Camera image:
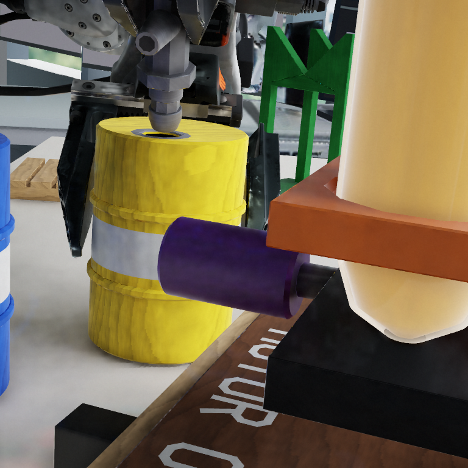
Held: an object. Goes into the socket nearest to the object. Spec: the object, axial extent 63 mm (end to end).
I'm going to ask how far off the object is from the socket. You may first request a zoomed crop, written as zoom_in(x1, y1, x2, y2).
zoom_in(60, 20, 250, 210)
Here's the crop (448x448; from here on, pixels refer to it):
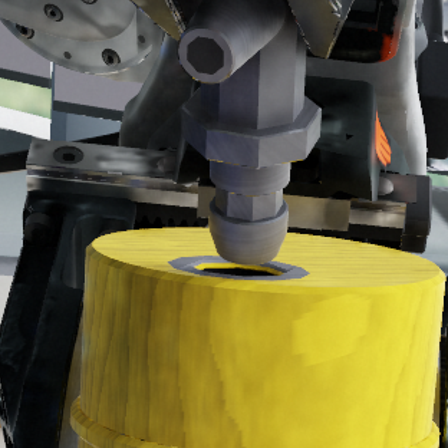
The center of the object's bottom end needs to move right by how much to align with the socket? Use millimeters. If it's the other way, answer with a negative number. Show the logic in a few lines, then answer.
Bottom at [247, 251], socket at [239, 268]
Gap along the axis ≈ 4.0 mm
Pushed straight in, it lands at [245, 277]
Its miss has a component of 7.3 px right
Scale that way ≈ 6.4 px/mm
Offset = 7.3 / 6.4 = 1.1 mm
So: -1.1
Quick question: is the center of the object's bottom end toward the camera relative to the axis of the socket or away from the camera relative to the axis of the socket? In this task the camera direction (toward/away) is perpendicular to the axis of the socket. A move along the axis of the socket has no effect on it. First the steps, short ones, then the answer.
Bottom at [247, 251], socket at [239, 268]
Gap along the axis ≈ 4.0 mm
Pushed straight in, it lands at [245, 277]
Its miss has a component of 8.6 px toward the camera
Scale that way ≈ 1.02 px/mm
Offset = 8.6 / 1.02 = 8.4 mm
So: Toward
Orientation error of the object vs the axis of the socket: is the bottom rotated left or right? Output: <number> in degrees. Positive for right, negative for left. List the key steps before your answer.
Bottom at [247, 251]
30 mm back along its center line: [253, 68]
If it were straight, that would be at [258, 52]
The difference has a component of 4.4 px left
At about 6.82 px/mm, that's 4.4 / 6.82 = 0.6 mm
Its tail end leans asin(0.6 / 30) = 1° that way, so its bottom points right
So: 1
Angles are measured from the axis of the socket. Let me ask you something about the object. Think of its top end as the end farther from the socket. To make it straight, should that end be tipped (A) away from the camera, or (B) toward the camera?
A
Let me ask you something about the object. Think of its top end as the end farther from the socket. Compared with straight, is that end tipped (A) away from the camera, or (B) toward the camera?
B
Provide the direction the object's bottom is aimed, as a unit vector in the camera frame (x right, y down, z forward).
[-0.08, 0.80, 0.59]
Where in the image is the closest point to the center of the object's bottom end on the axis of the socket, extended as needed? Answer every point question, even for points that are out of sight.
[240, 242]
